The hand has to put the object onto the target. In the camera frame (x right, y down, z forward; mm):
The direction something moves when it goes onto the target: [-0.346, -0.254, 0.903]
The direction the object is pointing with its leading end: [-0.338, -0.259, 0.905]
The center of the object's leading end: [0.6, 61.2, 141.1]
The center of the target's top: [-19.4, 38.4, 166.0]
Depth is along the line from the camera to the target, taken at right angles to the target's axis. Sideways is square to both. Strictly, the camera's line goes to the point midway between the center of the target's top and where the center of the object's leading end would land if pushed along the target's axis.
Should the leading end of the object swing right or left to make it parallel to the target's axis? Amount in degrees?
left, 1°
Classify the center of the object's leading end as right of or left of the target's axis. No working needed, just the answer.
right
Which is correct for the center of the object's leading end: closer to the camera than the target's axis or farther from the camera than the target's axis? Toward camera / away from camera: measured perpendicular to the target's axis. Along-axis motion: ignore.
farther
